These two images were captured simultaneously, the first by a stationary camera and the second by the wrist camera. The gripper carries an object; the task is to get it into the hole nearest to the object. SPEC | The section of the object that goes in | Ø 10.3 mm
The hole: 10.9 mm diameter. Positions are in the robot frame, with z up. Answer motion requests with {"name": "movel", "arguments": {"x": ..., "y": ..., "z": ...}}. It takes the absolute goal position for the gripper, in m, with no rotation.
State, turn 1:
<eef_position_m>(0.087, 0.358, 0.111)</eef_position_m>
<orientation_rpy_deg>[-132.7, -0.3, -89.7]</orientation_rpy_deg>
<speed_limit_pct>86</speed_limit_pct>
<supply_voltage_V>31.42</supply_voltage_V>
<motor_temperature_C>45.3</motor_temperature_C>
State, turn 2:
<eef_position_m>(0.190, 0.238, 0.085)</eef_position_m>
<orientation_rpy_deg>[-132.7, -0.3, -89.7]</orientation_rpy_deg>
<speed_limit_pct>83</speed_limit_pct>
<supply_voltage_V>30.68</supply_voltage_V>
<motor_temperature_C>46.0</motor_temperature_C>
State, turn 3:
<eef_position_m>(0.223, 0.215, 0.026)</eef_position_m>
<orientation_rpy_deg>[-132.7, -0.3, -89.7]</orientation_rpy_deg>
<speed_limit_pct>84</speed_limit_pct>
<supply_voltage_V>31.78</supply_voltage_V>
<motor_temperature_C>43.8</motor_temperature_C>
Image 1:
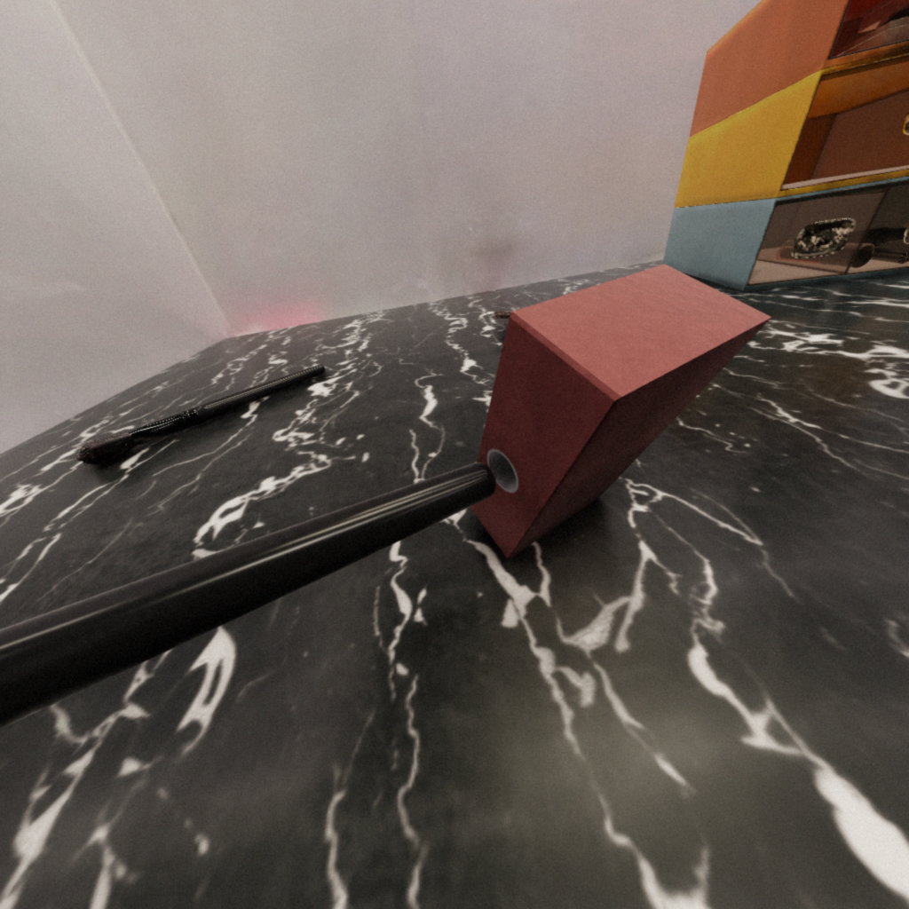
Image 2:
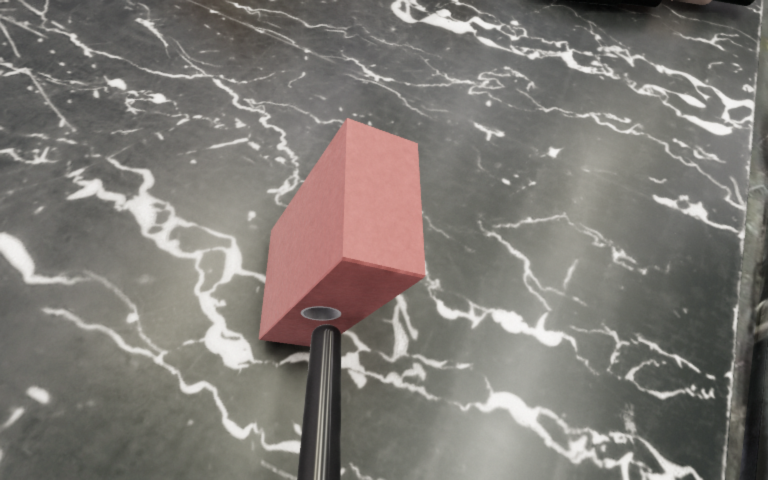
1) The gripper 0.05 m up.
{"name": "movel", "arguments": {"x": 0.223, "y": 0.215, "z": 0.076}}
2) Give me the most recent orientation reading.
[-132.7, -0.3, -89.7]
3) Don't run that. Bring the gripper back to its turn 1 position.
{"name": "movel", "arguments": {"x": 0.087, "y": 0.358, "z": 0.111}}
